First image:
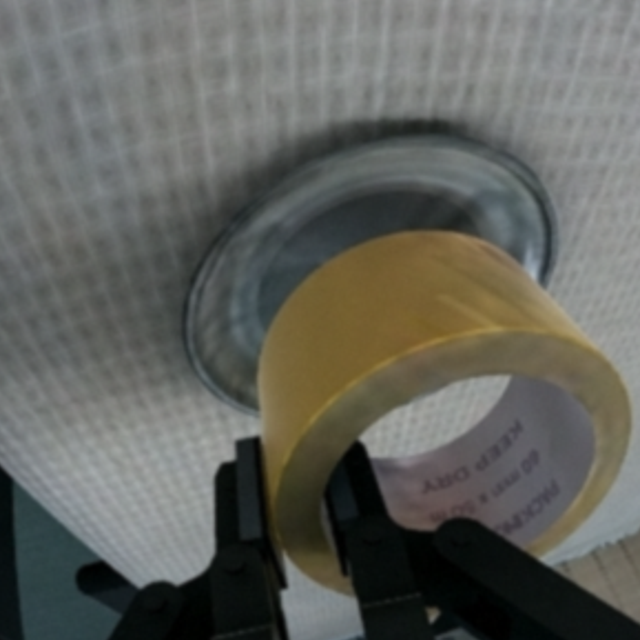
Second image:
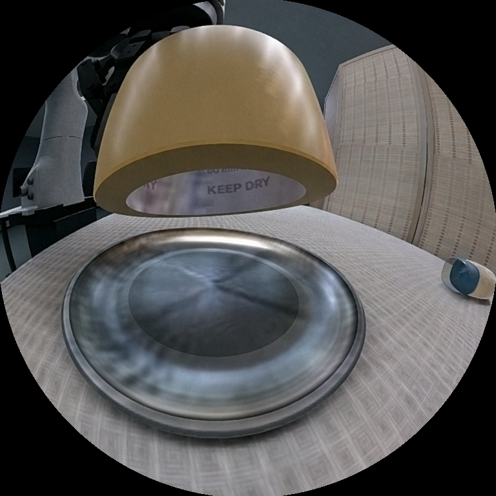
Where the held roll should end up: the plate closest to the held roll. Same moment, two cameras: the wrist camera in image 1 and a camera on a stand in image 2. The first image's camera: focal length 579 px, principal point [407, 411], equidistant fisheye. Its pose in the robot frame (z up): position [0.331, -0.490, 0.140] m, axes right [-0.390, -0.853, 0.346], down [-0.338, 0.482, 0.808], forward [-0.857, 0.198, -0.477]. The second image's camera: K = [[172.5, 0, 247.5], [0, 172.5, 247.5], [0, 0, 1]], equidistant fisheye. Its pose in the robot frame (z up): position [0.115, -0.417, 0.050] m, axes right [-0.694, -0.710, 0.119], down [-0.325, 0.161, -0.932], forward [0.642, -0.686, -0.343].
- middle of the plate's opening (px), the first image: [384, 310]
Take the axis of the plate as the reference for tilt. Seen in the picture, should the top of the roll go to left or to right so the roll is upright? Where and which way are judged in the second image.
right
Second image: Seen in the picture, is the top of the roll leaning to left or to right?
left
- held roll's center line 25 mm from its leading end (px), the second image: [214, 150]
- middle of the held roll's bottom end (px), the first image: [410, 372]
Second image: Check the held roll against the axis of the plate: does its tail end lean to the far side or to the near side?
far side
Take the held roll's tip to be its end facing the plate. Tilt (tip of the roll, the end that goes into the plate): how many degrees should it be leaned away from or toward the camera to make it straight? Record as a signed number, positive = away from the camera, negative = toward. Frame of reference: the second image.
17.6°
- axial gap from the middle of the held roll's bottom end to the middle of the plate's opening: 28 mm
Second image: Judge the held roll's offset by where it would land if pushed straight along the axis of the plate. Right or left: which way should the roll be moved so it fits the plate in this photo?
right
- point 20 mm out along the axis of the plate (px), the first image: [404, 353]
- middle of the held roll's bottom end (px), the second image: [216, 202]
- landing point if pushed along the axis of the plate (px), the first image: [381, 309]
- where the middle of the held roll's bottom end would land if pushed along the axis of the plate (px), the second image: [212, 262]
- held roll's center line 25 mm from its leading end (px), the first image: [432, 423]
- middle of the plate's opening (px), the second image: [214, 263]
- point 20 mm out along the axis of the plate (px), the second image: [217, 221]
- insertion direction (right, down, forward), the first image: [-0.35, -0.81, 0.48]
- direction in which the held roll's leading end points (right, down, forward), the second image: [0.07, 1.00, 0.07]
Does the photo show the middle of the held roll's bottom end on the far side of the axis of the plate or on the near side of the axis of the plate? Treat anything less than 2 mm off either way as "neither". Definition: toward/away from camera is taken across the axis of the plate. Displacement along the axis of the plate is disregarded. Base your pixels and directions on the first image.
neither
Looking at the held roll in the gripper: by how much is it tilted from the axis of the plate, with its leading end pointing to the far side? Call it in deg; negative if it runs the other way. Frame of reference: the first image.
19.1
